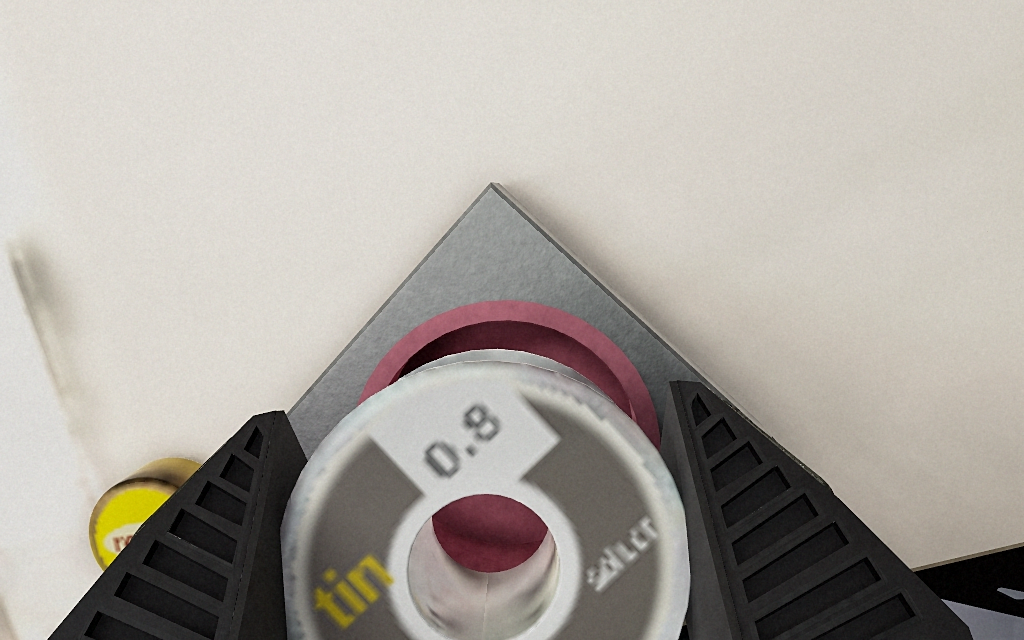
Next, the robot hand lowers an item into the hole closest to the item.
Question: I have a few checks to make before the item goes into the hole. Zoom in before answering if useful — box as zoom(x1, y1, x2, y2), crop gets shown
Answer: zoom(320, 100, 860, 640)
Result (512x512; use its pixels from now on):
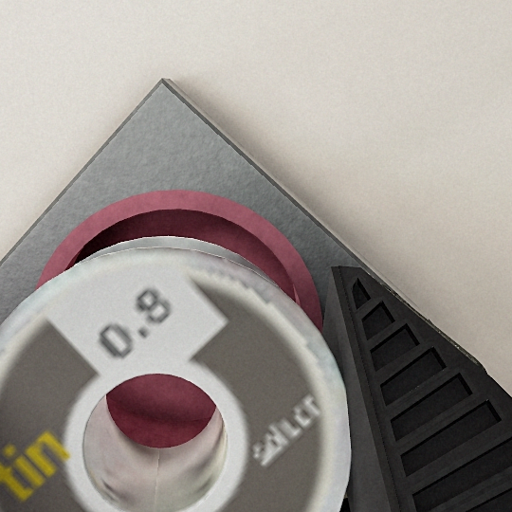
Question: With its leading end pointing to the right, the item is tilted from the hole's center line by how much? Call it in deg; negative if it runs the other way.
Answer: -2
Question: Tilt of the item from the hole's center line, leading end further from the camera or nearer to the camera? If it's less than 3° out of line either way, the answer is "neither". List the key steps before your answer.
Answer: If it were straight, the item would be seen about 24° from end-on
It's seen about 15° from end-on
Its back end leans 24 - 15 = 9° nearer to the camera, so its leading end points further from the camera
So: Further
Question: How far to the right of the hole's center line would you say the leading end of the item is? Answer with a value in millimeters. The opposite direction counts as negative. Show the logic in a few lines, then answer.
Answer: Leading end at [162, 390], hole at [174, 336]
Gap along the axis ≈ 30.0 mm
Pushed straight in, it lands at [173, 336]
Its miss has a component of 0.9 px to the left
Scale that way ≈ 4.45 px/mm
Offset = 0.9 / 4.45 = 0.2 mm
So: -0.2
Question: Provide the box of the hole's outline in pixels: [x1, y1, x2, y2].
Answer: [47, 209, 303, 455]
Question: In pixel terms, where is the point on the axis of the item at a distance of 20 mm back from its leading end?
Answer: [160, 423]
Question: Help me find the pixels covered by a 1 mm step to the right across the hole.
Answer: 4.5
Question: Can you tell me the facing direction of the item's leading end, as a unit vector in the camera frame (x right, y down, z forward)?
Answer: [-0.01, -0.01, 1.00]
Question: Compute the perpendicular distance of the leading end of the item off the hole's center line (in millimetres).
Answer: 0.2
